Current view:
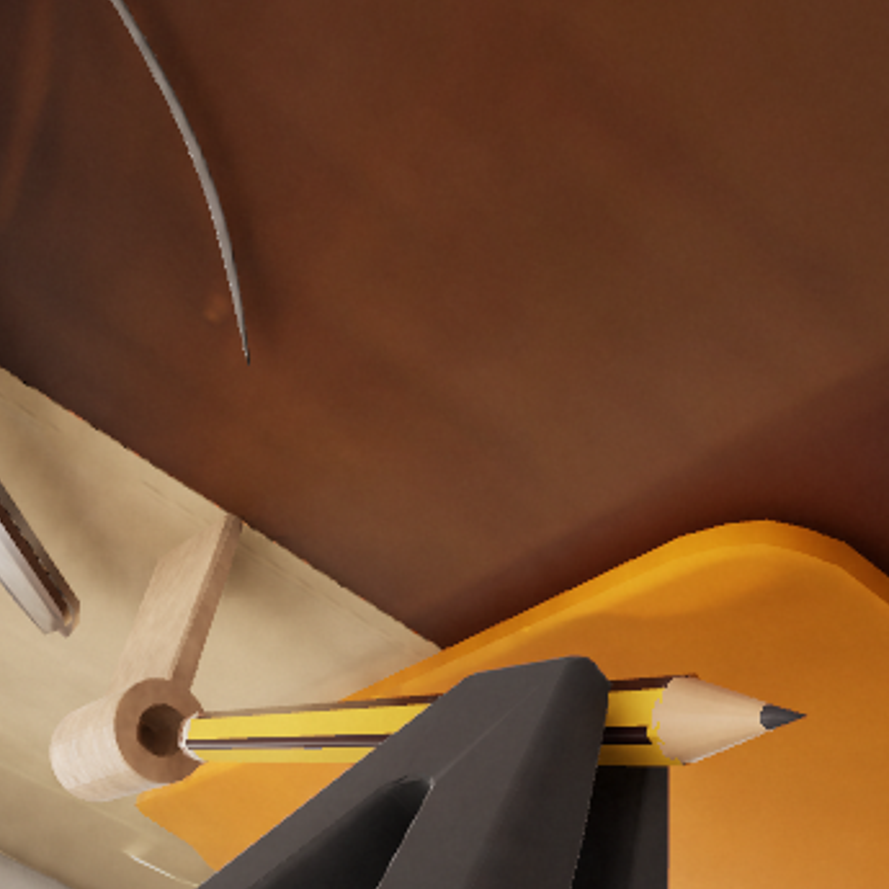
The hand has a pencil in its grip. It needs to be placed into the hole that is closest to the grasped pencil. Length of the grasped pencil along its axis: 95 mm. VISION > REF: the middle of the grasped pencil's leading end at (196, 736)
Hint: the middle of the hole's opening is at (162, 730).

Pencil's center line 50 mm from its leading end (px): (407, 729)

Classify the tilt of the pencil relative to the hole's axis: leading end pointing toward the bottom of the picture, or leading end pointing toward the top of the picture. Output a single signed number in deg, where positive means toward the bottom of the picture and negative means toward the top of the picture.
-7

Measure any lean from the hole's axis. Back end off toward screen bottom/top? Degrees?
Toward screen bottom, 7°

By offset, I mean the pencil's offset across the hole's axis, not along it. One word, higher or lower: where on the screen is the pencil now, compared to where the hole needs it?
lower

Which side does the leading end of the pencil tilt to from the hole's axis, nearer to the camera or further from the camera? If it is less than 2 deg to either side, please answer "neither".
Further

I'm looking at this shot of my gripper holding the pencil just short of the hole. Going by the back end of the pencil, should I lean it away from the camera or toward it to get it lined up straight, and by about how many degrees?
Away from the camera, 6°
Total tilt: 9 deg
